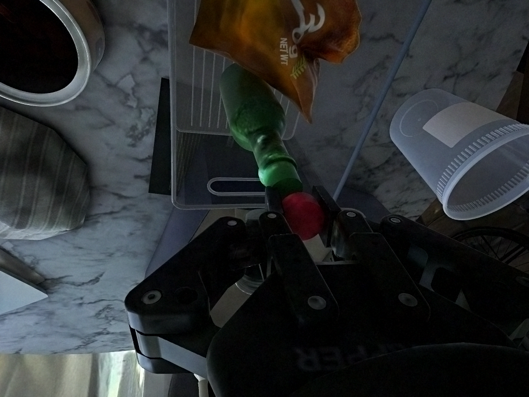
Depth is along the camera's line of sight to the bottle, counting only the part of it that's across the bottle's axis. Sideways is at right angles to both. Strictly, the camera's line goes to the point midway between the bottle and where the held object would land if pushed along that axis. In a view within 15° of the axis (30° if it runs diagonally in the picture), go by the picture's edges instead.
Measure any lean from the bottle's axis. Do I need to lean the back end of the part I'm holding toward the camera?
No.

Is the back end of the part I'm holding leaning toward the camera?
Yes.

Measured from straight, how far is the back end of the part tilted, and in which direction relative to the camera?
19°, toward the camera

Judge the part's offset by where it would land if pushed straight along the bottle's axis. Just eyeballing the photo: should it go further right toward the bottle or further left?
It should go further left.

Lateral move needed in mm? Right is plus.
-1.9 mm

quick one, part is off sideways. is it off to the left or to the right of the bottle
to the right

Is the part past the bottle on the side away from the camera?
Yes

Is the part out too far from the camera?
Yes
